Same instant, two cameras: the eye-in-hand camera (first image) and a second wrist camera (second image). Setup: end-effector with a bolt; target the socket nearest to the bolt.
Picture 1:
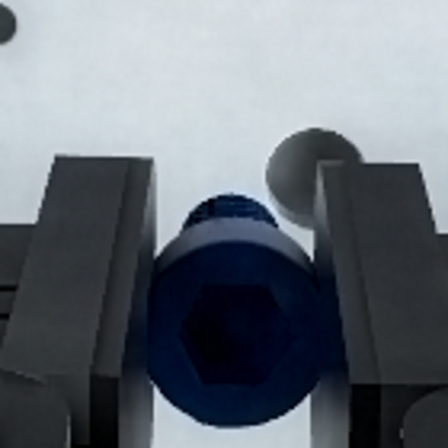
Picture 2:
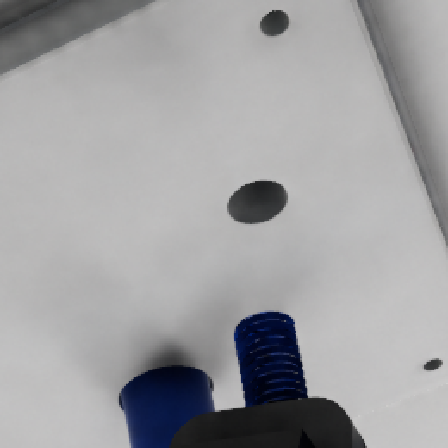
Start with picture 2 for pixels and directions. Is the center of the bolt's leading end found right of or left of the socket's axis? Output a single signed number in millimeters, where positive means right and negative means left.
-3.8
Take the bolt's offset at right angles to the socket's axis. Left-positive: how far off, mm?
3.8 mm
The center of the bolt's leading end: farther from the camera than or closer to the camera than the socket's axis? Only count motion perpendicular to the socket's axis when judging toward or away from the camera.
Closer
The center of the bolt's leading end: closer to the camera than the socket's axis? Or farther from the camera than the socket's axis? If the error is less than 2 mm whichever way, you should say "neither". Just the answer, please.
Closer
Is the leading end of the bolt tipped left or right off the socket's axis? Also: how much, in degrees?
4° right
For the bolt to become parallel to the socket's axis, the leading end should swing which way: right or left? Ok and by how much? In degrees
4° left
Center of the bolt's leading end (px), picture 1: (230, 244)
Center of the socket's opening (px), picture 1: (316, 179)
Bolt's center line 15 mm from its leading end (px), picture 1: (232, 289)
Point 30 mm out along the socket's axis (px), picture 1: (331, 221)
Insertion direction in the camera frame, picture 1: [0.04, 0.01, 1.00]
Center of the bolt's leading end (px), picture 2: (263, 327)
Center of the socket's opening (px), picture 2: (257, 202)
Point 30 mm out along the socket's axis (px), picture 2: (304, 368)
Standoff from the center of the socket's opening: 26.6 mm
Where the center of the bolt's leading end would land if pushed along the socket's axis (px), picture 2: (224, 178)
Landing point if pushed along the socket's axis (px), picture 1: (229, 203)
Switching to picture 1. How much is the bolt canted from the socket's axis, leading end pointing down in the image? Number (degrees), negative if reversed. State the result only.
-4
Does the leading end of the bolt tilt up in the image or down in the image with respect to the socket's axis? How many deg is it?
4° up
